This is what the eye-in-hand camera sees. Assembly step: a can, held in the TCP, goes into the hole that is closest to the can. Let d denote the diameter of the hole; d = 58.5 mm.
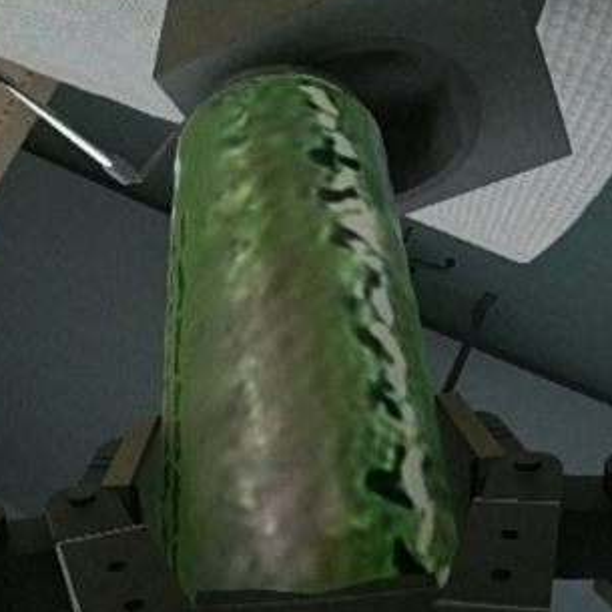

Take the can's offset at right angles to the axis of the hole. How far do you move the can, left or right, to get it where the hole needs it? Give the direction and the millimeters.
26 mm right
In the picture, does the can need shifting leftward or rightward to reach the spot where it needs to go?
It needs shifting rightward.
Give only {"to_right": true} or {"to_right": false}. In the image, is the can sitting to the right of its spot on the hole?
{"to_right": false}
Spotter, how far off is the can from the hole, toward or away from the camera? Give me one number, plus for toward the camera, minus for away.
+5 mm
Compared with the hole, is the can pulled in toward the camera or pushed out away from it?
Pulled in
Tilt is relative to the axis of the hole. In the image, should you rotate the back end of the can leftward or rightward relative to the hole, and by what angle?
Leftward, 1.5°
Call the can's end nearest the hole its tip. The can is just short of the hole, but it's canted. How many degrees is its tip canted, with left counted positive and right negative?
+1.5°
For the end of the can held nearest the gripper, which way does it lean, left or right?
right
